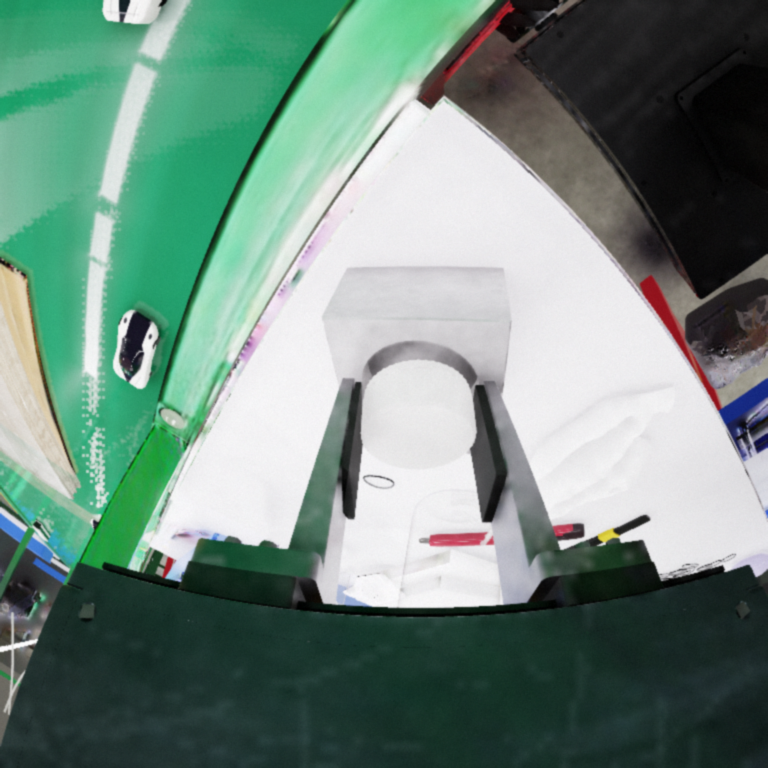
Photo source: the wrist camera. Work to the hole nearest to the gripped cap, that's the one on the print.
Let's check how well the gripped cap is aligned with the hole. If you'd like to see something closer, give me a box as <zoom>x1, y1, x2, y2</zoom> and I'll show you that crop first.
<zoom>280, 260, 500, 480</zoom>
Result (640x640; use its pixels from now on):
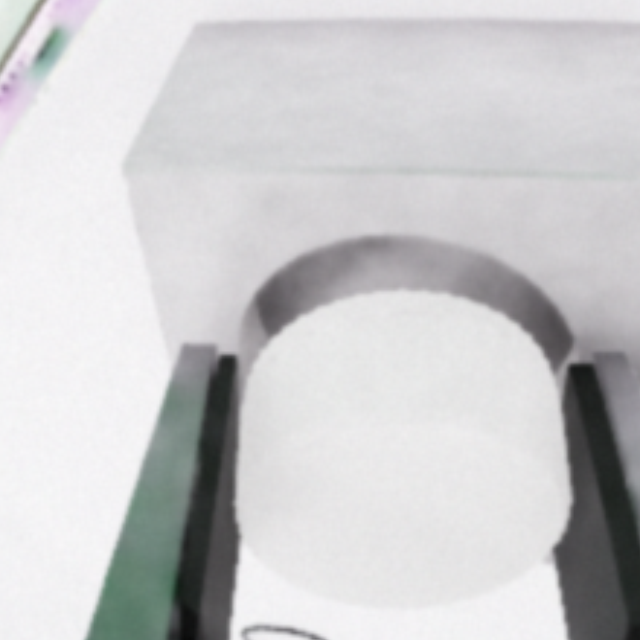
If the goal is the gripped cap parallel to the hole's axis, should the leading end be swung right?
Yes
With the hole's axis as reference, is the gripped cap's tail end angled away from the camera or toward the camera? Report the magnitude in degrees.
Away, 1.2 degrees
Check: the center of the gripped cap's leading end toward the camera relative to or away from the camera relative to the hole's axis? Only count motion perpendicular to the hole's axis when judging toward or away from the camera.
Away
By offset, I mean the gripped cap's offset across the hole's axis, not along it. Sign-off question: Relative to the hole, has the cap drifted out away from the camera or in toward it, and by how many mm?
Out away from the camera, 2.4 mm
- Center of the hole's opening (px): (407, 370)
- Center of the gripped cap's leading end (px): (400, 403)
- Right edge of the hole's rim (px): (576, 396)
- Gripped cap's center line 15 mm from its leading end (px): (403, 501)
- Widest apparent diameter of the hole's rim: 343 px
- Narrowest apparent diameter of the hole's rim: 245 px
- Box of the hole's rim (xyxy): [238, 234, 580, 482]
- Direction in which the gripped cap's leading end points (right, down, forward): [0.03, -0.72, 0.69]
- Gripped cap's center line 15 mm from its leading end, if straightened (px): (385, 497)
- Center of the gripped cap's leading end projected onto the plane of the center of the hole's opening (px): (403, 384)
